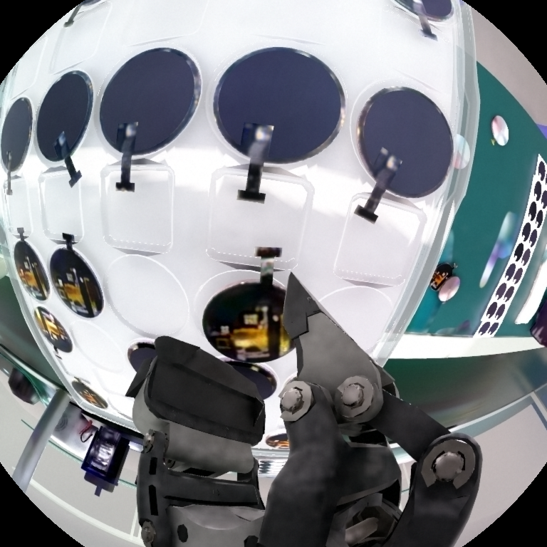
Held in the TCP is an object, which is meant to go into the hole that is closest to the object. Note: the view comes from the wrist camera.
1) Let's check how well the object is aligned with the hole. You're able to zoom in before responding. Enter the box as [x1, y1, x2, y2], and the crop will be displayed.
[130, 220, 360, 450]
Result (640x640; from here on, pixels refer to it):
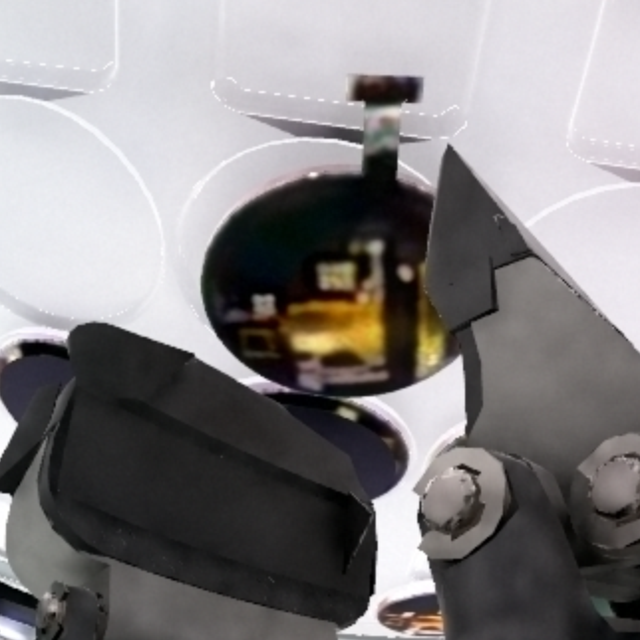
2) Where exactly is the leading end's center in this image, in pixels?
(346, 289)
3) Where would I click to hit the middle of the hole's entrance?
(318, 276)
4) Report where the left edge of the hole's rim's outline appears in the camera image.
(172, 253)
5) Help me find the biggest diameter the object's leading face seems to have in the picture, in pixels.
286
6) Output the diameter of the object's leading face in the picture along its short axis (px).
224
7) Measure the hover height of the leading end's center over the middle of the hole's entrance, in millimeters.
3.2
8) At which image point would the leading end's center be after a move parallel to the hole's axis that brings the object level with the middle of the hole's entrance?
(347, 277)
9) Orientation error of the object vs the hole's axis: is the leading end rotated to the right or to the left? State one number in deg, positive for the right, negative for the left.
-3.9
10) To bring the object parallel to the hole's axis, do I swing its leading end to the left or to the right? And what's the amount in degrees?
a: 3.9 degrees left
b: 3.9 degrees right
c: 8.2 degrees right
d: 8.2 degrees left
b
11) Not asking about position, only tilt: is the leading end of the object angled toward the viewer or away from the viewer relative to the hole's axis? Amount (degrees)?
1.5 degrees away
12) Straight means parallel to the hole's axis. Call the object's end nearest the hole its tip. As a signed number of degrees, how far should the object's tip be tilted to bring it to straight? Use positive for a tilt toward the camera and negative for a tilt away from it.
+1.5°
